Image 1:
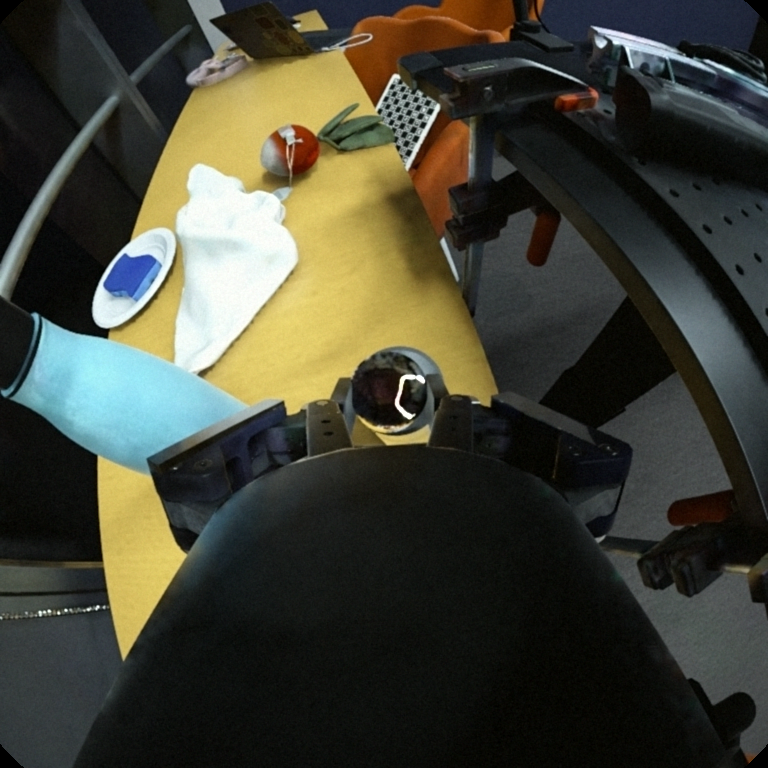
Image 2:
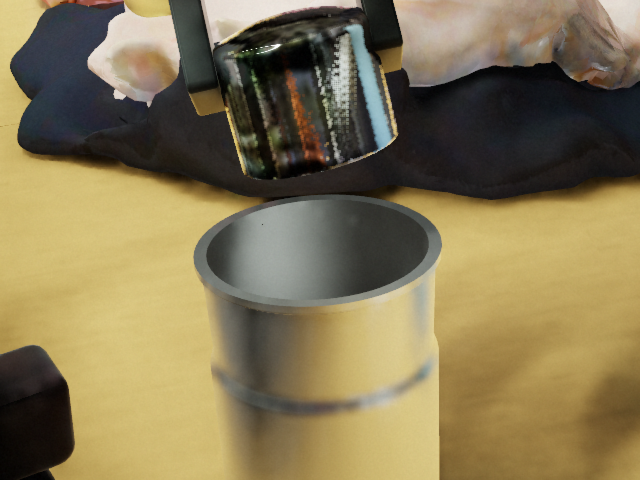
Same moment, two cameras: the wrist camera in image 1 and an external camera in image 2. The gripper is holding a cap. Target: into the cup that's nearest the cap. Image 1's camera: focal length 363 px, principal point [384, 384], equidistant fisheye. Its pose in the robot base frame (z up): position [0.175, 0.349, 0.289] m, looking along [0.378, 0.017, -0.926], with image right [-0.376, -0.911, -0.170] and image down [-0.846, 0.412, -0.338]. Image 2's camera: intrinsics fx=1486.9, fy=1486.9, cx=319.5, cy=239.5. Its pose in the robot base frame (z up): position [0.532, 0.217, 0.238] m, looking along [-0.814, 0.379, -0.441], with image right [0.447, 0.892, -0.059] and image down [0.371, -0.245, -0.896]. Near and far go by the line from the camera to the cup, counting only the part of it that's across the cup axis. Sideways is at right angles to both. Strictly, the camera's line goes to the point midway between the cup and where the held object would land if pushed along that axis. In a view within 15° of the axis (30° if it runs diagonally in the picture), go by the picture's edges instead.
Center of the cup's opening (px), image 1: [397, 389]
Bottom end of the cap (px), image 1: [387, 398]
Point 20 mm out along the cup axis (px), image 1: [392, 378]
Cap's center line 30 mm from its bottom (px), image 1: [389, 389]
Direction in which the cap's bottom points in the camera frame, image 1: [-0.02, 0.17, 0.99]
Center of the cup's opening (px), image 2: [317, 250]
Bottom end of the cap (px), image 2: [321, 153]
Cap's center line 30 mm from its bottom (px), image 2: [287, 29]
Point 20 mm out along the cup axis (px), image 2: [312, 171]
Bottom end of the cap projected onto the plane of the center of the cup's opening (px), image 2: [325, 227]
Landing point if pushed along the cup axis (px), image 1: [392, 408]
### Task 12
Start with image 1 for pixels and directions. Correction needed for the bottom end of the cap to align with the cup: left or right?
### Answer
Right
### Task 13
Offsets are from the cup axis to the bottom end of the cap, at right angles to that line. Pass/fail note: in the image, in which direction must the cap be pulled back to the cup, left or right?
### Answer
Right
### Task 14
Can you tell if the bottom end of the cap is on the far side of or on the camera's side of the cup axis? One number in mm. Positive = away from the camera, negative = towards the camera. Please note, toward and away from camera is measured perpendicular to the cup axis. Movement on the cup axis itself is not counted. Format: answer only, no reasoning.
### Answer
-9.4
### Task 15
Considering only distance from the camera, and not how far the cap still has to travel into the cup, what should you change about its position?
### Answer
Move it farther from the camera
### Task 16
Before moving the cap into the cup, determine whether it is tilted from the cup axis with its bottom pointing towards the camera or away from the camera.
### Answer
Away
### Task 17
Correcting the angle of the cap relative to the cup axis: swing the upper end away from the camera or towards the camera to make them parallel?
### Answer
Away
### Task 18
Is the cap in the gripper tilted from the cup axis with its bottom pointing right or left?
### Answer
Left
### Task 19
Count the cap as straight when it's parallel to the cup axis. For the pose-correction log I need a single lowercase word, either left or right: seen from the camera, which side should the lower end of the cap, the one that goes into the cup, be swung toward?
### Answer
right
